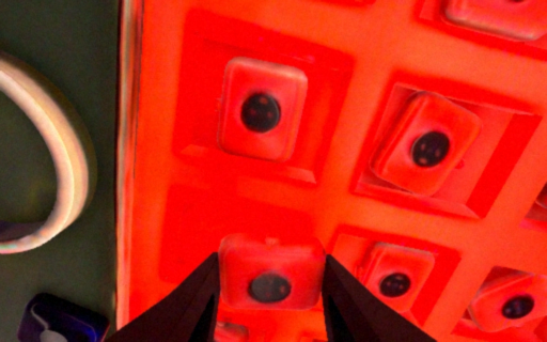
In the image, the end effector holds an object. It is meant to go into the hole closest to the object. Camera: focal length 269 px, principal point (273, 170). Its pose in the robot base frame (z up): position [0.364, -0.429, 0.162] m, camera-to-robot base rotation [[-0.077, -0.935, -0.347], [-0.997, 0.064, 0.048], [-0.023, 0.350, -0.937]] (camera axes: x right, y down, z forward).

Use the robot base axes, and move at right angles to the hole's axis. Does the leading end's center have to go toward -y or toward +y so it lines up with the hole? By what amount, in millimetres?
20 mm +y
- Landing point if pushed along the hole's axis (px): (272, 239)
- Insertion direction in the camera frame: [0.02, -0.35, 0.94]
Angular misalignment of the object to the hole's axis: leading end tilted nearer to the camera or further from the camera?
Nearer
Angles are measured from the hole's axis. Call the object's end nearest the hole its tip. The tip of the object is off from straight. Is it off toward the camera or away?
toward
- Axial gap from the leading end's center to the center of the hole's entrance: 18 mm
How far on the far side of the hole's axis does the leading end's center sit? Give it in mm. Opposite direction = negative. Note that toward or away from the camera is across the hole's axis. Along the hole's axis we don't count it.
-11
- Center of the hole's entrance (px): (232, 253)
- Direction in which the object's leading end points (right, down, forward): [0.00, -0.42, 0.91]
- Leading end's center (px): (271, 265)
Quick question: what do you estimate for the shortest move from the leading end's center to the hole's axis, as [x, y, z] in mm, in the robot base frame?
[-6.7, 20.4, 0.0]
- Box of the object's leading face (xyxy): [219, 230, 326, 296]
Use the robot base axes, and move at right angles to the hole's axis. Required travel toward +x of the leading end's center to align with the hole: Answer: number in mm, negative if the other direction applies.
-7
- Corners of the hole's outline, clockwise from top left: (174, 197), (305, 225), (281, 301), (165, 279)
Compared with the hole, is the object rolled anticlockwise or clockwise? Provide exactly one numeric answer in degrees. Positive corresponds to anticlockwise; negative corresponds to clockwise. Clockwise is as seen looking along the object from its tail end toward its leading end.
+10.5
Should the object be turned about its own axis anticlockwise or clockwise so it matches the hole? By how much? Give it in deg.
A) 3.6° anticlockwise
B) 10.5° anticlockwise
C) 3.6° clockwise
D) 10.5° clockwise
D
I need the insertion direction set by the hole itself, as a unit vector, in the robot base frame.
[0.00, 0.00, -1.00]
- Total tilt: 4.8°
